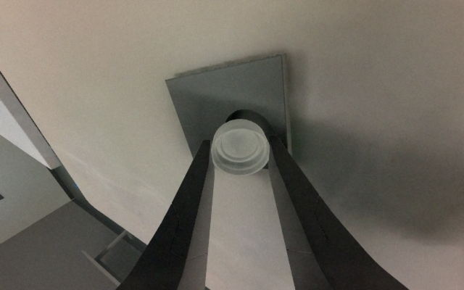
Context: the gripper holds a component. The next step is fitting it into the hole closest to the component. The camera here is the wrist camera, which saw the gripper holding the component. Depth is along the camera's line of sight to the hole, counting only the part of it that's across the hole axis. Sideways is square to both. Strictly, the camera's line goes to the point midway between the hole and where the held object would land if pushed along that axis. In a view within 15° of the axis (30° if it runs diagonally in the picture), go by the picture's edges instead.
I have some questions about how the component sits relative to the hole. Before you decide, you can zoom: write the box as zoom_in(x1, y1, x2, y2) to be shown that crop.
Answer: zoom_in(190, 60, 310, 180)
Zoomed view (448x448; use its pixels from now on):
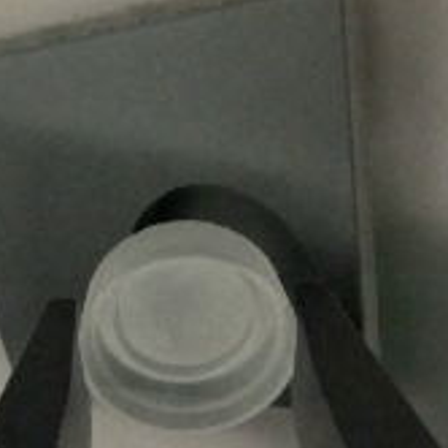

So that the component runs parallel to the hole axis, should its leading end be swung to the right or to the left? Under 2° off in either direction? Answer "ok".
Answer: Right

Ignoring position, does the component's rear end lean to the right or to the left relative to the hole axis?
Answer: Right

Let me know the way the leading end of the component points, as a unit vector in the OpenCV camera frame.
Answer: [-0.02, -0.56, 0.83]

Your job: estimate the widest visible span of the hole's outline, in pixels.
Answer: 198 px

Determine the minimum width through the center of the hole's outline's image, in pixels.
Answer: 163 px

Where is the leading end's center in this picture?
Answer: (183, 308)

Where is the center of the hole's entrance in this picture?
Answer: (213, 280)

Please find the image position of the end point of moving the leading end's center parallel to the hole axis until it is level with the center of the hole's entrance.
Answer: (210, 278)

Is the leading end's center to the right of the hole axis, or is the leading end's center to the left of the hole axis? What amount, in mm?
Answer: Left, 1 mm
